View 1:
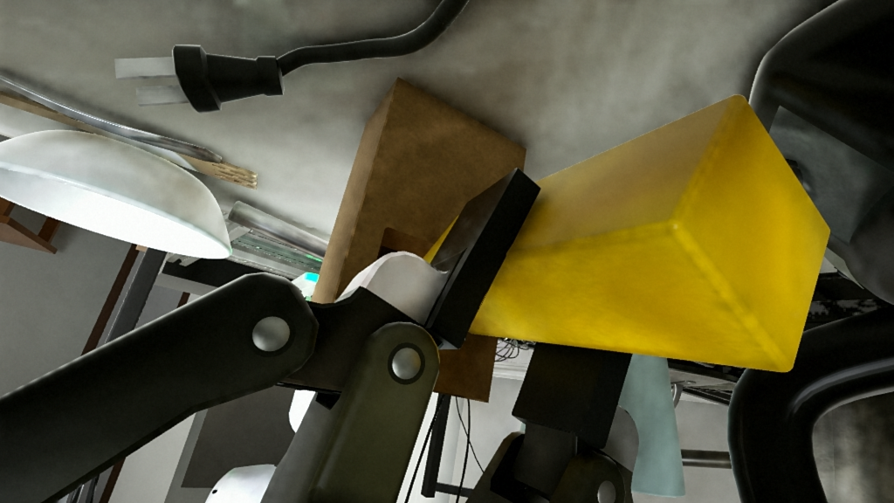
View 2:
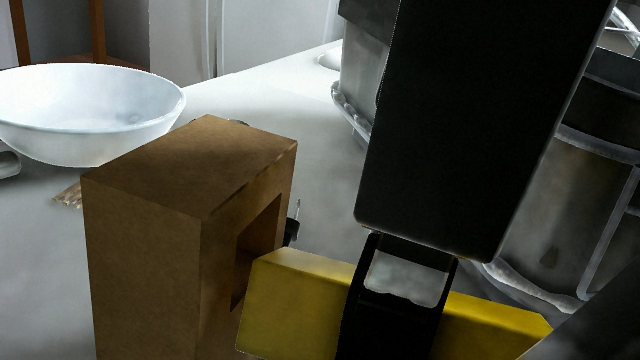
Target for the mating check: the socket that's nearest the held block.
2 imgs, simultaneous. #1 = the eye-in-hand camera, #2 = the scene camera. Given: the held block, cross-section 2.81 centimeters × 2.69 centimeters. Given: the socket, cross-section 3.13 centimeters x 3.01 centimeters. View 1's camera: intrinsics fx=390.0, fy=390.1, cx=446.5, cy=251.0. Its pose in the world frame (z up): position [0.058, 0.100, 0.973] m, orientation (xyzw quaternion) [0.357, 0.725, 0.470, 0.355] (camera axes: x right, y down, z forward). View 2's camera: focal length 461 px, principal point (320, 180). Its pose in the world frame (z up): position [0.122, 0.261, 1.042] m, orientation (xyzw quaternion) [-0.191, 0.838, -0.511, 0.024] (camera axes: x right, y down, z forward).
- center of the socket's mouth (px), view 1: (418, 285)
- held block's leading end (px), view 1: (464, 273)
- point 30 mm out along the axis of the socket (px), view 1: (470, 272)
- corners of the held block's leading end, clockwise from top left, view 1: (458, 213), (514, 271), (471, 335), (407, 276)
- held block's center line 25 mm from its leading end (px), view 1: (510, 266)
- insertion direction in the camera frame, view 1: [-0.49, 0.19, 0.85]
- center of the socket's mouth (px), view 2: (257, 250)
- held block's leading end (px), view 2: (260, 293)
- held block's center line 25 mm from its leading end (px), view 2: (337, 315)
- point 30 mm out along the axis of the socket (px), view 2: (342, 281)
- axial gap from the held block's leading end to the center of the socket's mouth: 8 mm
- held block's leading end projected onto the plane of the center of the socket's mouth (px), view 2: (238, 284)
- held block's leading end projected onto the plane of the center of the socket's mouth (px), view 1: (452, 276)
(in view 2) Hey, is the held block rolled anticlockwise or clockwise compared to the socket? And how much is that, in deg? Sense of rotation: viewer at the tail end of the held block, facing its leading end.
25° clockwise
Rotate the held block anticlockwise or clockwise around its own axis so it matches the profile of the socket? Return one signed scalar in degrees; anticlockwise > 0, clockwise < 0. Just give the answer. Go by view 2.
25
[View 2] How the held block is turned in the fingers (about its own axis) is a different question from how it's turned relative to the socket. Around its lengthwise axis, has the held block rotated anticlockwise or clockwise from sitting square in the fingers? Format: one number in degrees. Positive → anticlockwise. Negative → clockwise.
-6
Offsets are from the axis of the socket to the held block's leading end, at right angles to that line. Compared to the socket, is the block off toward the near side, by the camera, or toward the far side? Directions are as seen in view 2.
Toward the near side, 4 mm.
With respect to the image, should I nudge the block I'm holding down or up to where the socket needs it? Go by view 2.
up
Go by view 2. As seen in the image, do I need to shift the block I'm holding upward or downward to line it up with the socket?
upward
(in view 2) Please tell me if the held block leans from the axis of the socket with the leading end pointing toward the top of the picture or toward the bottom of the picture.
down
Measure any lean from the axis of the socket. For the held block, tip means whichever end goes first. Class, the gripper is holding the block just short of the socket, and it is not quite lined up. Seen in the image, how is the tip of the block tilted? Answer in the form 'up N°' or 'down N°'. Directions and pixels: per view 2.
down 5°
